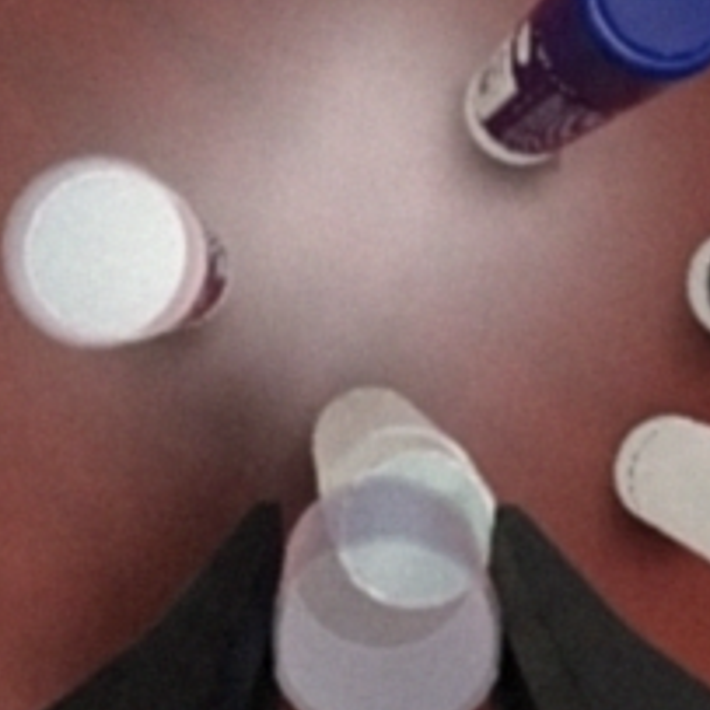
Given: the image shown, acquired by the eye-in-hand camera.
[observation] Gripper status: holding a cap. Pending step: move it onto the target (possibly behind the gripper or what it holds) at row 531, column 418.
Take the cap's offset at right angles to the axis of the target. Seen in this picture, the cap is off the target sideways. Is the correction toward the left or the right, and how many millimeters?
Toward the right, 5.4 mm
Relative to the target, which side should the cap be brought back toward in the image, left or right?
Right
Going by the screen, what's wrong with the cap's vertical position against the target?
It's low
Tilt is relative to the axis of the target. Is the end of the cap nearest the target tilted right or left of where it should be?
right
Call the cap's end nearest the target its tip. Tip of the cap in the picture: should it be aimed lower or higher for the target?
lower
